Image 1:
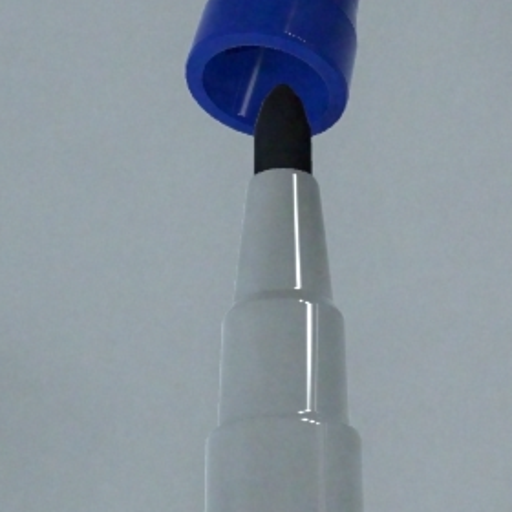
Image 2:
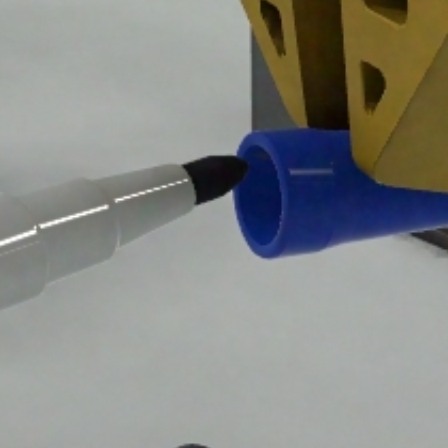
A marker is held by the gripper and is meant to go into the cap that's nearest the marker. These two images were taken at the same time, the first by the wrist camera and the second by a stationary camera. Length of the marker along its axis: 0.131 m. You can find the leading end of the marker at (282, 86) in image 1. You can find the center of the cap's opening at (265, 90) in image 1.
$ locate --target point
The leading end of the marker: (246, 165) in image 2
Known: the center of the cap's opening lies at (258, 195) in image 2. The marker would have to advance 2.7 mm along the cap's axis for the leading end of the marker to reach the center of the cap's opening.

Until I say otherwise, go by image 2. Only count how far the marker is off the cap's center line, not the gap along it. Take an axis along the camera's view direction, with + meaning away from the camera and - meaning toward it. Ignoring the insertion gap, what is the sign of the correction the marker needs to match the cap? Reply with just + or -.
+

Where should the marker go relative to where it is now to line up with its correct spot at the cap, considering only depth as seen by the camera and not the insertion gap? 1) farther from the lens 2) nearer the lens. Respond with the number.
1

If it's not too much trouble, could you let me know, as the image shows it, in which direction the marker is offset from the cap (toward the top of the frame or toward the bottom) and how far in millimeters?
Toward the top of the frame, 3.3 mm

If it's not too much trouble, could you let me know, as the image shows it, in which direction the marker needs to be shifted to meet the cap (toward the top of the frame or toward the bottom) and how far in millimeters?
Toward the bottom of the frame, 3.3 mm

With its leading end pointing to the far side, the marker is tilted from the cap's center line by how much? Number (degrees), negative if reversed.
8

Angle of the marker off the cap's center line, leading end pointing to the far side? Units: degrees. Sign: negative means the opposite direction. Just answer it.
8

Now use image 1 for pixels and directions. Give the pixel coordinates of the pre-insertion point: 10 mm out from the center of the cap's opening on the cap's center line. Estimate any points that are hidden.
(240, 188)

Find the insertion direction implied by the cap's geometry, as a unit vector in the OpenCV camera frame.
[0.21, -0.88, 0.43]

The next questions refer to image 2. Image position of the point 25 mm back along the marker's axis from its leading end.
(51, 233)

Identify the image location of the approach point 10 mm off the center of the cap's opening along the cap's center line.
(173, 204)

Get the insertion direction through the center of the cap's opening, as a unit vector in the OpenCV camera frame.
[0.90, -0.09, 0.43]

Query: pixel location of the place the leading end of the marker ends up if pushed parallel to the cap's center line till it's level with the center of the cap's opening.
(269, 162)

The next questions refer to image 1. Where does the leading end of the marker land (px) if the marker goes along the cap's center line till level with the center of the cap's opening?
(288, 60)

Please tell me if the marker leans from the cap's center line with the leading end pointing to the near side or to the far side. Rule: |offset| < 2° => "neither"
Near side
